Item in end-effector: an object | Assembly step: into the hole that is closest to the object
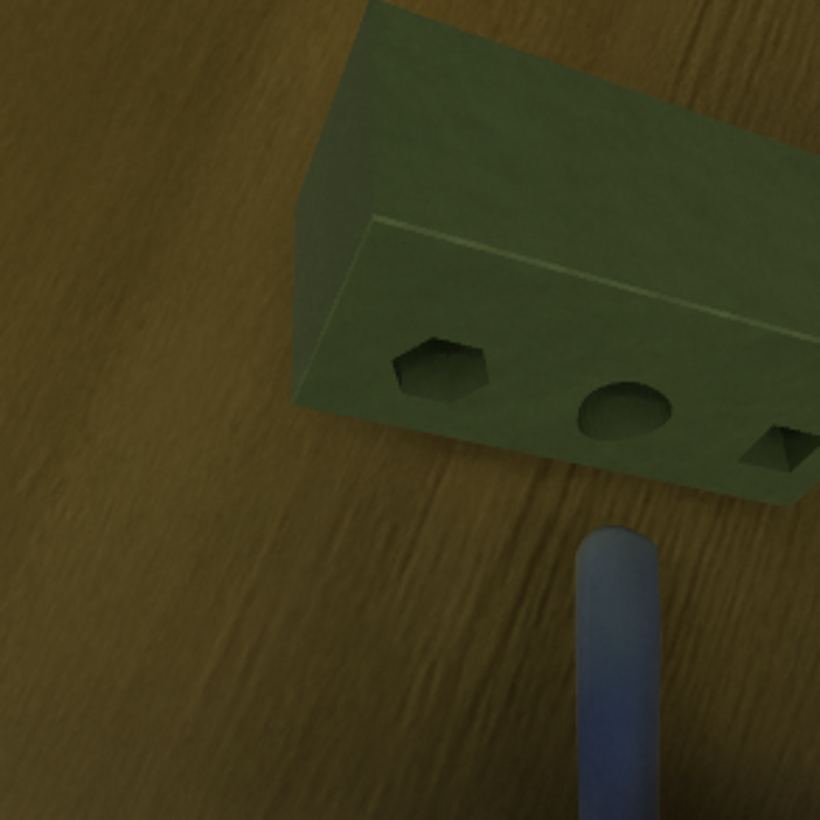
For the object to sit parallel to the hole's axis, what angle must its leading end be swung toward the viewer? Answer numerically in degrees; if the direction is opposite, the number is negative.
-1
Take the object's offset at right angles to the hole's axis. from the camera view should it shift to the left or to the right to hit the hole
to the right
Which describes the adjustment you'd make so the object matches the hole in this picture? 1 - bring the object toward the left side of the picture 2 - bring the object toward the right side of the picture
2
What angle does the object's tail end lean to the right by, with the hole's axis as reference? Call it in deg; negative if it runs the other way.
-5
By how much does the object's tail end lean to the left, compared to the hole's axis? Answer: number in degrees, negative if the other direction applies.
5
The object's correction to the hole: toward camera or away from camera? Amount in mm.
Toward camera, 9.7 mm.
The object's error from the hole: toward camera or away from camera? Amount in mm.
Away from camera, 9.7 mm.
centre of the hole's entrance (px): (622, 413)
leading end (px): (614, 538)
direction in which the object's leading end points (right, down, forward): [0.01, -0.89, 0.45]
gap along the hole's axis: 19.5 mm
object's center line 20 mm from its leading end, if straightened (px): (626, 639)
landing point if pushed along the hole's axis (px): (603, 448)
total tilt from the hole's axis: 5 degrees
